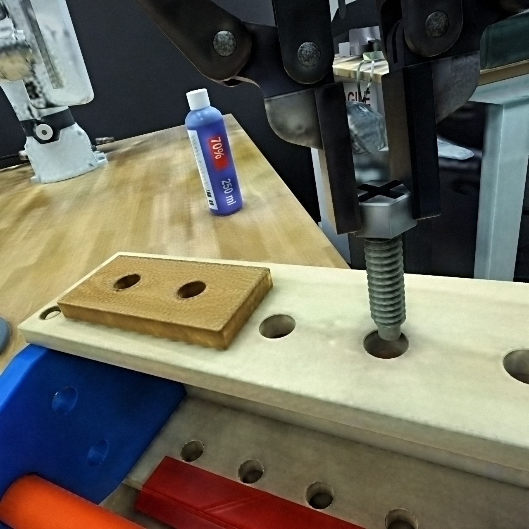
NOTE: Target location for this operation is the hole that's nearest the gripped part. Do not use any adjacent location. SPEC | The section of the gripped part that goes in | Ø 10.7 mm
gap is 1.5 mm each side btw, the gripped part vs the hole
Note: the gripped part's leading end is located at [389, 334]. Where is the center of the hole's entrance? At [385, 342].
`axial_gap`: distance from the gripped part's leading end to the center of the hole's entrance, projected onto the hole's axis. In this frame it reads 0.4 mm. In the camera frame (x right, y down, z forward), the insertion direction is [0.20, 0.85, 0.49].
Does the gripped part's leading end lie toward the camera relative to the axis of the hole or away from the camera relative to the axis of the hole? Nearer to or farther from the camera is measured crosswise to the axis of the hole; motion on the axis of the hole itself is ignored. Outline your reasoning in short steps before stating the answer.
Bottom at [389, 334], hole at [385, 342]
Gap along the axis ≈ 0.4 mm
Pushed straight in, it lands at [389, 335]
Its miss has a component of 7.7 px away from the camera
Scale that way ≈ 2.04 px/mm
Offset = 7.7 / 2.04 = 3.8 mm
Final answer: Away

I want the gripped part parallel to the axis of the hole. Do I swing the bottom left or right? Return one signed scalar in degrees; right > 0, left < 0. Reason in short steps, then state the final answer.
Bottom at [389, 334]
50 mm back along its center line: [379, 195]
If it were straight, that would be at [381, 195]
The difference has a component of 2.0 px left
At about 3.78 px/mm, that's 2.0 / 3.78 = 0.5 mm
Its upper end leans asin(0.5 / 50) = 1° that way, so its bottom points right
Final answer: -1

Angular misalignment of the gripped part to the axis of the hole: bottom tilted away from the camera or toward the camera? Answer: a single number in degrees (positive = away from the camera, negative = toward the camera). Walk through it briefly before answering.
If it were straight, the gripped part would be seen about 49° from end-on
It's seen about 49° from end-on
Its upper end leans 49 - 49 = 0°
Final answer: 0
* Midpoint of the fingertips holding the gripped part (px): [379, 216]
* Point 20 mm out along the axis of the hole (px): [382, 293]
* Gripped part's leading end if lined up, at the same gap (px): [385, 342]
